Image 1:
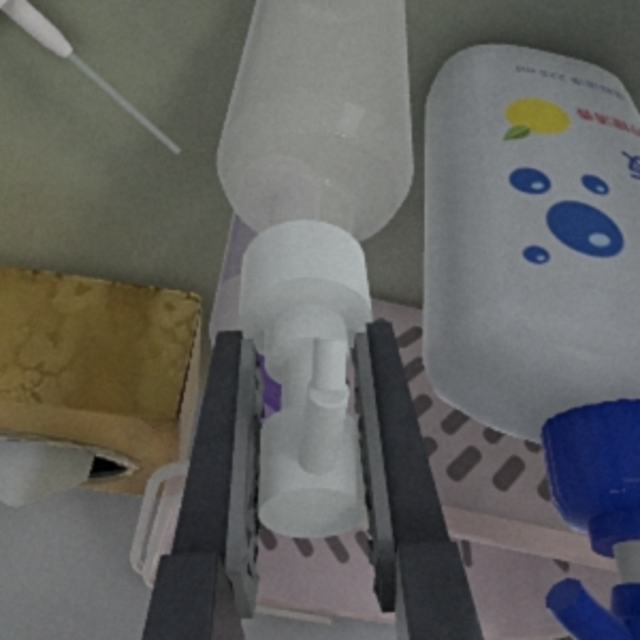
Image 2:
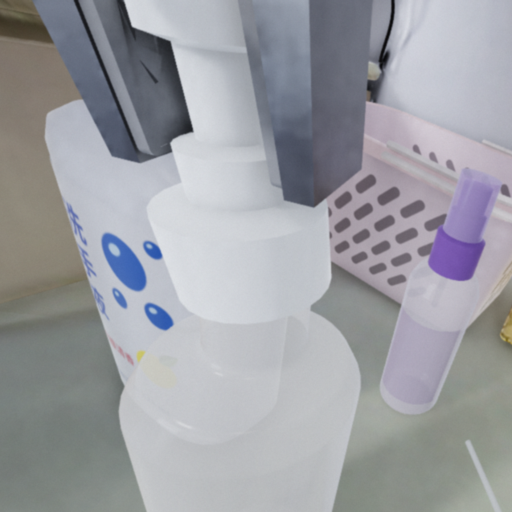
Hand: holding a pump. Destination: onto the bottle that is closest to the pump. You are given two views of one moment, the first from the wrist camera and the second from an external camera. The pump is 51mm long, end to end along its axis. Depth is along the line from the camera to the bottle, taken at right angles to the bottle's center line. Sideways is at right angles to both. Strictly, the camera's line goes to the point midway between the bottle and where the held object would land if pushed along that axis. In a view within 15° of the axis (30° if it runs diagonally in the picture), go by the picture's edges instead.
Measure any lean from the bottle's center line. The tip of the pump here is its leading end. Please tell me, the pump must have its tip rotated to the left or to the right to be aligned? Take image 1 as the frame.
To the right.
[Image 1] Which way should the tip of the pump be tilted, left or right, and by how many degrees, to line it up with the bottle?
Right, 5.9 degrees
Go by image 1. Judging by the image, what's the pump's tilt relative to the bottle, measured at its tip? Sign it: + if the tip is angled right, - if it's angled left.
-5.9°
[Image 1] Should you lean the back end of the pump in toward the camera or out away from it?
away
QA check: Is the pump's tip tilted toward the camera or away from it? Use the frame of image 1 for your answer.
The tip is tilted 8.7° away from the camera.
